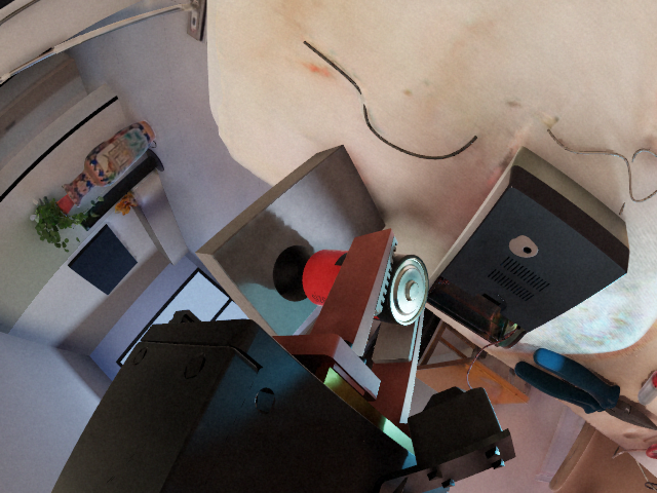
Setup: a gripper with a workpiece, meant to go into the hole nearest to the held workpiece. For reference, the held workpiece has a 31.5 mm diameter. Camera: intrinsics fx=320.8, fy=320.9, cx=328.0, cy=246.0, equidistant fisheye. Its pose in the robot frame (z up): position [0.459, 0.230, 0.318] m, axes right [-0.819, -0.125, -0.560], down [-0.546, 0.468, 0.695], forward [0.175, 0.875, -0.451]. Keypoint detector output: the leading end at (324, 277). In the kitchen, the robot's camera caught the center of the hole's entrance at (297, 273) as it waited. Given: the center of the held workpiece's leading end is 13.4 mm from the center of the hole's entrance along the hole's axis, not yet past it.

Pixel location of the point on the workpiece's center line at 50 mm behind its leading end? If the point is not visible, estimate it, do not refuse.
(397, 288)
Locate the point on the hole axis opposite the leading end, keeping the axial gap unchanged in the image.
(311, 275)
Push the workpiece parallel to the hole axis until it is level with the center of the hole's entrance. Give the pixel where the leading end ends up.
(310, 275)
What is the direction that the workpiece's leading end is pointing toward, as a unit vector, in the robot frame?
[0.69, 0.73, 0.00]
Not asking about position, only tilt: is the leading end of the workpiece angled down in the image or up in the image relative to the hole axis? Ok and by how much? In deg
Up, 1 degree
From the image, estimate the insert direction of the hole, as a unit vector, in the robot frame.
[0.67, 0.74, 0.00]
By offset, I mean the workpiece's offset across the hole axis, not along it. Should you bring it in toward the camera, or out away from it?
In toward the camera
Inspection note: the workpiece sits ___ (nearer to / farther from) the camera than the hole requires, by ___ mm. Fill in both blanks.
Farther from, 9.3 mm
